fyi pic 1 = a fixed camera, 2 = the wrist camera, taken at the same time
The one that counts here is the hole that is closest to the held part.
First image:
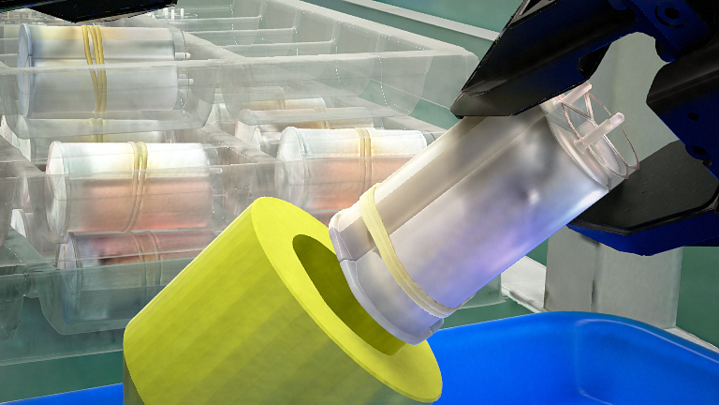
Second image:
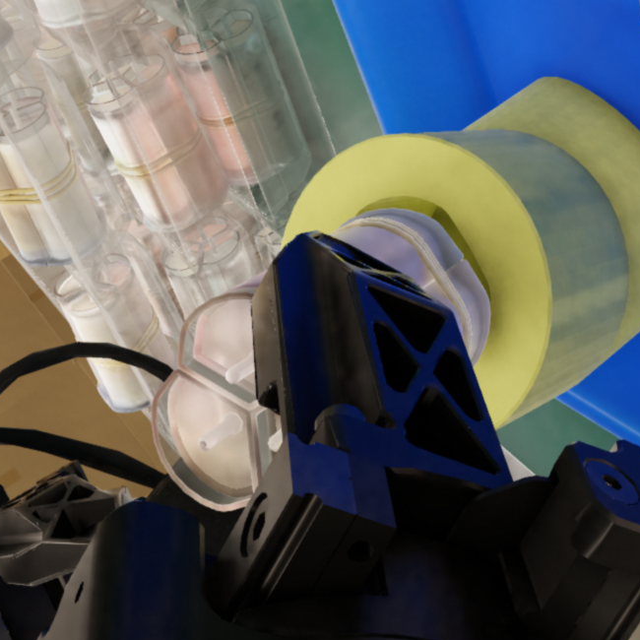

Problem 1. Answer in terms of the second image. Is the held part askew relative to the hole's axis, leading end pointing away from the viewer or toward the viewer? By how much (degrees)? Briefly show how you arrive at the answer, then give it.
Leading end at (397, 304)
50 mm back along its center line: (289, 382)
If it were straight, that would be at (242, 350)
The difference has a component of 34.4 px toward the viewer
At about 5.01 px/mm, that's 34.4 / 5.01 = 6.9 mm
Its back end leans asin(6.9 / 50) = 8° that way, so its leading end points away from the viewer
Final answer: 8 degrees away

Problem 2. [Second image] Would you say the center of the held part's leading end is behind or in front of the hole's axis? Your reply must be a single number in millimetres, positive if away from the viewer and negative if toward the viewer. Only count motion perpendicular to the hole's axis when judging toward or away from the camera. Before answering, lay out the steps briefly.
The second image: leading end at (397, 304), hole at (404, 291)
The first image: leading end at (384, 278), hole at (350, 295)
Let g be the gap along the axis, d the offset away from the second image's camera, and s the offset downward in the second image
s ≈ 2.0 mm
In the second image it looks 2.1 mm out along the axis: 0.51 g + 0.86 d - 0.01 s = 2.1
In the first image it looks 8.7 mm out along the axis: 0.96 g + 0.1 d - 0.26 s = 8.7
Solving: g = 10.0 mm, d = -3.4 mm
Final answer: -3.4

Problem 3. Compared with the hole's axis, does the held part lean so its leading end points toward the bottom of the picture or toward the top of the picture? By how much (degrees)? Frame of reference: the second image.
8 degrees up
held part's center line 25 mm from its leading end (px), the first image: (462, 219)
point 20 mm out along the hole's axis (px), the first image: (409, 240)
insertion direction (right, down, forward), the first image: [-0.71, 0.67, 0.23]
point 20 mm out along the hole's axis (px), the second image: (353, 306)
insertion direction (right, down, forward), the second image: [0.48, 0.04, 0.88]
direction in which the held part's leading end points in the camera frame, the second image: [0.31, -0.04, 0.95]
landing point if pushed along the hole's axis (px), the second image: (421, 297)
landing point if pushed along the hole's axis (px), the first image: (355, 305)
